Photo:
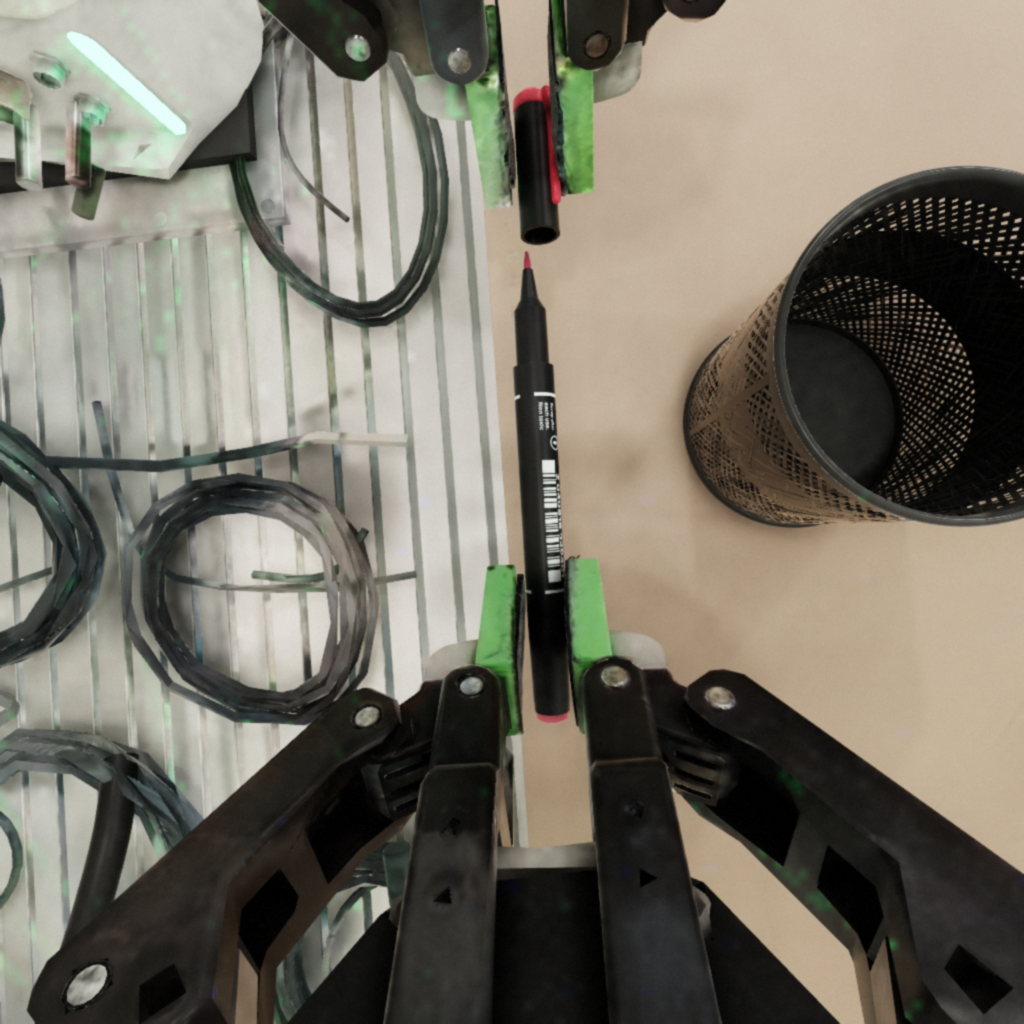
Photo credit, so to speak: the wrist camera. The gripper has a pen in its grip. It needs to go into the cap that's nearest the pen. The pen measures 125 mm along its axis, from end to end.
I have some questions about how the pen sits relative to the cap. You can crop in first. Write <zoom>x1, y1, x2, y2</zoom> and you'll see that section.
<zoom>450, 170, 620, 340</zoom>
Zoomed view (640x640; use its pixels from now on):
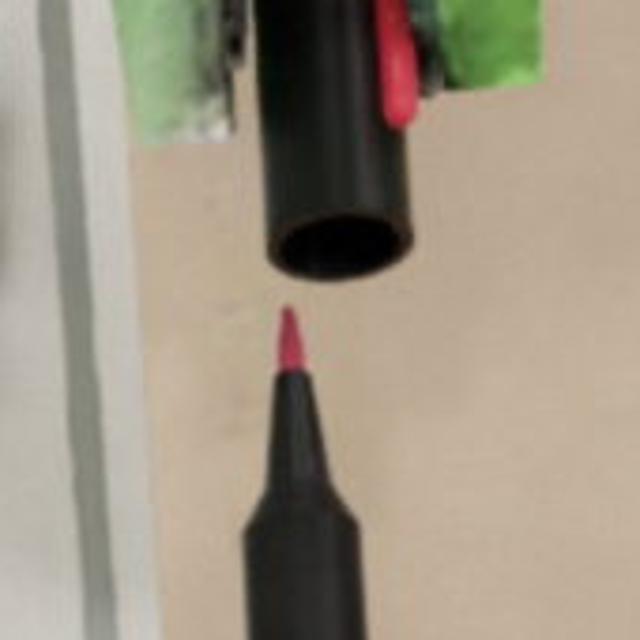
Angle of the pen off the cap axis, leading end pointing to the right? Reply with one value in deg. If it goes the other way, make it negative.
0
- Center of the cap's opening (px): (339, 246)
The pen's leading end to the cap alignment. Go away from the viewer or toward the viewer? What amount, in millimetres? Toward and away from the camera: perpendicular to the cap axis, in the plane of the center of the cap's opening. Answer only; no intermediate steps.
3.9 mm away
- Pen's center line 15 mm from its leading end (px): (300, 517)
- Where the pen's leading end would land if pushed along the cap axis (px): (283, 224)
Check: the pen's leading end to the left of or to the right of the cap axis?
Left
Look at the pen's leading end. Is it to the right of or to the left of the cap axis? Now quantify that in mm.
4.0 mm left
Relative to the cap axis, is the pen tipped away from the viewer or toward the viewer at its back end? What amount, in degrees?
1° away
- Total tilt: 1°
